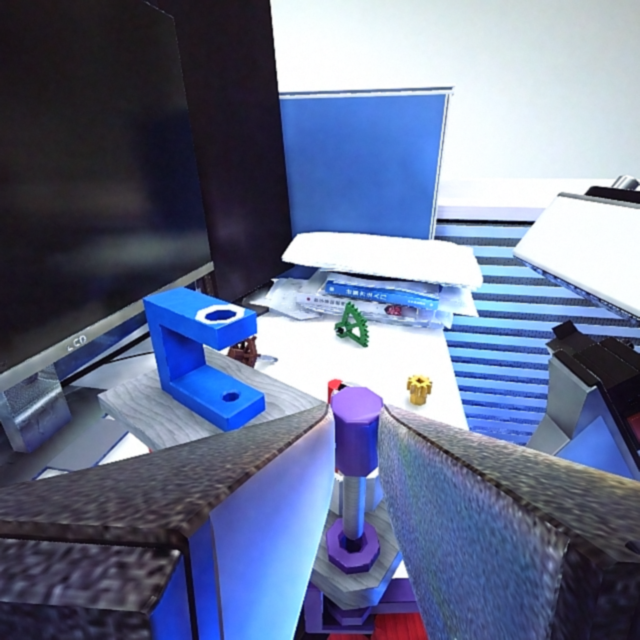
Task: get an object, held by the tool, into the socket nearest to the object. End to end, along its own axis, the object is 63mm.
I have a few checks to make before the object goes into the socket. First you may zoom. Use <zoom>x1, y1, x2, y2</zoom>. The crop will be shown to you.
<zoom>280, 430, 410, 560</zoom>
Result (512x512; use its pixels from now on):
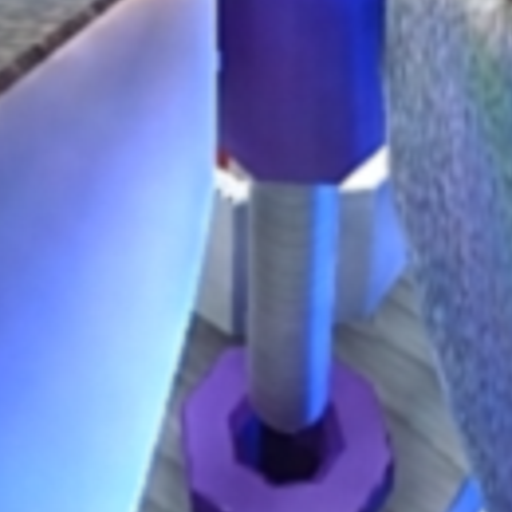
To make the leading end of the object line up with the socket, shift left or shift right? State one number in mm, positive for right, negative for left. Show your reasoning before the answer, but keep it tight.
Bottom at (286, 411), socket at (286, 431)
Gap along the axis ≈ 1.9 mm
Pushed straight in, it lands at (285, 426)
Its miss has a component of 0.7 px left
Scale that way ≈ 11.31 px/mm
Offset = 0.7 / 11.31 = 0.1 mm
Answer: 0.1
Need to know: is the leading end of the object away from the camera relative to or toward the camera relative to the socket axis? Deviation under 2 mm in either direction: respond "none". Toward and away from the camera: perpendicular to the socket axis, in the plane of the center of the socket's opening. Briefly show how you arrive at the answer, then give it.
Bottom at (286, 411), socket at (286, 431)
Gap along the axis ≈ 1.9 mm
Pushed straight in, it lands at (285, 426)
Its miss has a component of 5.8 px away from the camera
Scale that way ≈ 10.59 px/mm
Offset = 5.8 / 10.59 = 0.5 mm
Answer: none
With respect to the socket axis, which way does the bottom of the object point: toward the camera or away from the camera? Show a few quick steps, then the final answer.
If it were straight, the object would be seen about 36° from end-on
It's seen about 28° from end-on
Its upper end leans 36 - 28 = 8° toward the camera, so its bottom points away from the camera
Answer: Away
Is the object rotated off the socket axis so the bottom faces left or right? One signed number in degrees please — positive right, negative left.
0
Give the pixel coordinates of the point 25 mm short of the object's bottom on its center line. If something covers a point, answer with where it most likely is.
(292, 241)
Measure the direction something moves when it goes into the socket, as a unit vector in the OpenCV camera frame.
[0.00, 0.91, 0.41]
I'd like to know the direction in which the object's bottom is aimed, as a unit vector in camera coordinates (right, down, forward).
[0.03, 0.85, 0.53]
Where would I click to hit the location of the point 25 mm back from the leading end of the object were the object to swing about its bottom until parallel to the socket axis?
(296, 205)
